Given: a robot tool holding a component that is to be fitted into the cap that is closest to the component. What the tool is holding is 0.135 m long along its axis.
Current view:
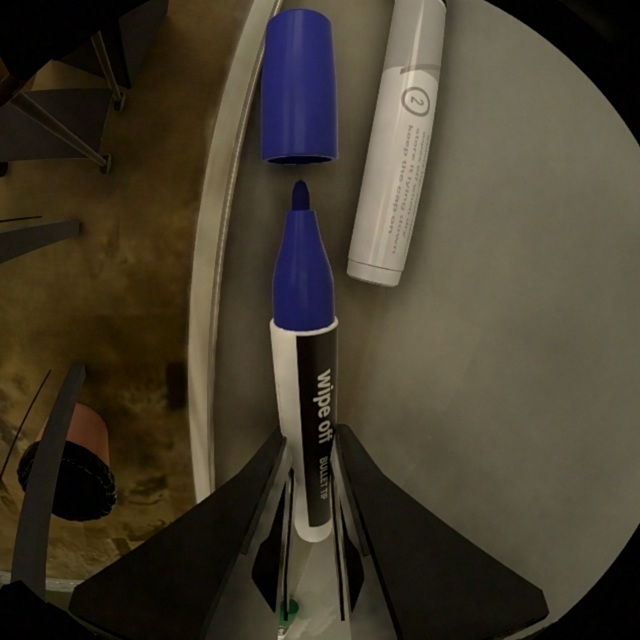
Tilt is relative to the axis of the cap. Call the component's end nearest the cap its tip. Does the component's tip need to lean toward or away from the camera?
It needs to lean toward the camera.
